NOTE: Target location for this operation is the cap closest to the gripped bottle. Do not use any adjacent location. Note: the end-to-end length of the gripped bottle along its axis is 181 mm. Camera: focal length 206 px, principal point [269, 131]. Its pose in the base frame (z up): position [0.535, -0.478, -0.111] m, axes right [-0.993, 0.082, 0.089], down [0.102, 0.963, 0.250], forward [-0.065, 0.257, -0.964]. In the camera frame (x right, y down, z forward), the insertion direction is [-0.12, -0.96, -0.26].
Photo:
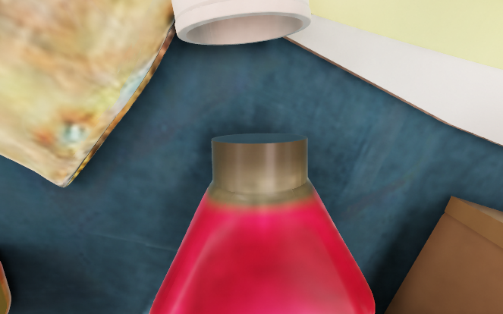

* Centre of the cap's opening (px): [246, 32]
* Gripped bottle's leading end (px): [259, 137]
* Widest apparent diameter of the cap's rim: 118 px
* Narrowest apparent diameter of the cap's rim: 26 px
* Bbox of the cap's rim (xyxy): [185, 15, 303, 44]
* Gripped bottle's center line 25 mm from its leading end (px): [261, 202]
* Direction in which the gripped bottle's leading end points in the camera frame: [-0.01, -1.00, -0.08]
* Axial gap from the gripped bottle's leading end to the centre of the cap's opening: 36 mm
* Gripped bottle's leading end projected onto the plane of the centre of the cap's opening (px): [245, 33]
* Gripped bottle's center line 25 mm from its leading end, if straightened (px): [267, 196]
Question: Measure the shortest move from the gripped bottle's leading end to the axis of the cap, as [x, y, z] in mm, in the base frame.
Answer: [0.0, 0.0, 0.3]
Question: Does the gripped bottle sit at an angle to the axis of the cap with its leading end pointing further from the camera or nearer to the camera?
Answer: Further
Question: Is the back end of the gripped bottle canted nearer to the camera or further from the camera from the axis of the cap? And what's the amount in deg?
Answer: Nearer, 10.1°
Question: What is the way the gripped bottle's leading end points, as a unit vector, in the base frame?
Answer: [-0.08, -0.98, -0.17]
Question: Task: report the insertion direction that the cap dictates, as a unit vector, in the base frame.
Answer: [0.03, -1.00, 0.00]
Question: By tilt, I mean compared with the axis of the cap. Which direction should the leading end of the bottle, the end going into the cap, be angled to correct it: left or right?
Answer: left
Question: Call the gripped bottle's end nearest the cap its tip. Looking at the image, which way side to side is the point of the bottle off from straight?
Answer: Right
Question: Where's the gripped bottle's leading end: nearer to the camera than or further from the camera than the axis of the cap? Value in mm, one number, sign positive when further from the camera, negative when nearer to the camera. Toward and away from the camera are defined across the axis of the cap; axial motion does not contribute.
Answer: 0
